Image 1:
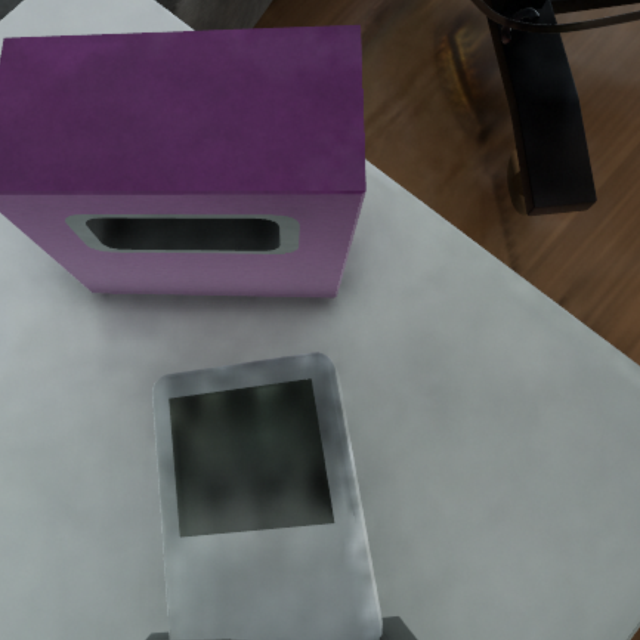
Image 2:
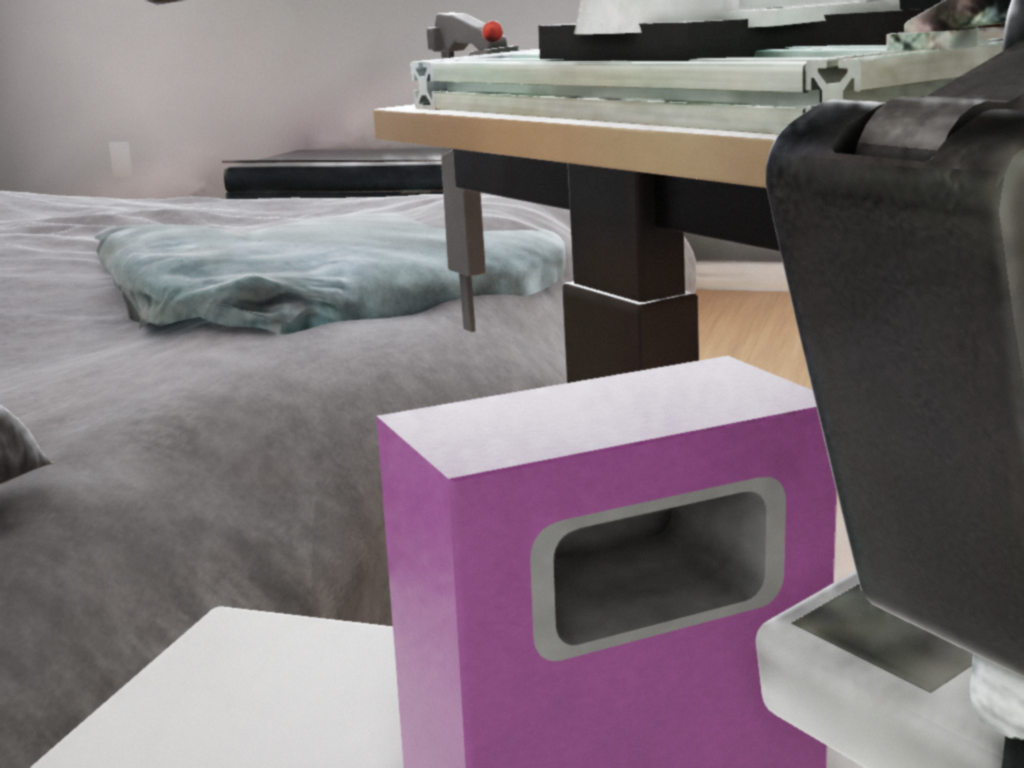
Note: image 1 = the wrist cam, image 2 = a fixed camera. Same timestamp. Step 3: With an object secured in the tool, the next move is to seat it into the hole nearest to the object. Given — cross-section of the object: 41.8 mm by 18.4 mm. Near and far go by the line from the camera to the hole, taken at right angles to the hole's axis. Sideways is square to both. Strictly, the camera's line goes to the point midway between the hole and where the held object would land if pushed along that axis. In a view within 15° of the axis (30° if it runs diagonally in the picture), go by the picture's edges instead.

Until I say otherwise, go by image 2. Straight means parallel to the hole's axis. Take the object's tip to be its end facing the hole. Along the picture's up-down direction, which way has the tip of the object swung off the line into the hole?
Downward

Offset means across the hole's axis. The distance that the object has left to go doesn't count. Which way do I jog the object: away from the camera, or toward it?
toward

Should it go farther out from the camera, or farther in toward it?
Farther in toward the camera, 12.0 mm.

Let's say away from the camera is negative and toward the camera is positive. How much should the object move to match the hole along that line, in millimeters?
+12.0 mm

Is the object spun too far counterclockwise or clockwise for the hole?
Counterclockwise

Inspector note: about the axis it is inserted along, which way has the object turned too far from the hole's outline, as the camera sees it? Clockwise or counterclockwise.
counterclockwise

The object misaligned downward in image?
No

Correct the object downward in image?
Yes

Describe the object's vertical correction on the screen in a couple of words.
Move it down

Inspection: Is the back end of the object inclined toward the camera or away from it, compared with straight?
The back end is inclined 6° away from the camera.
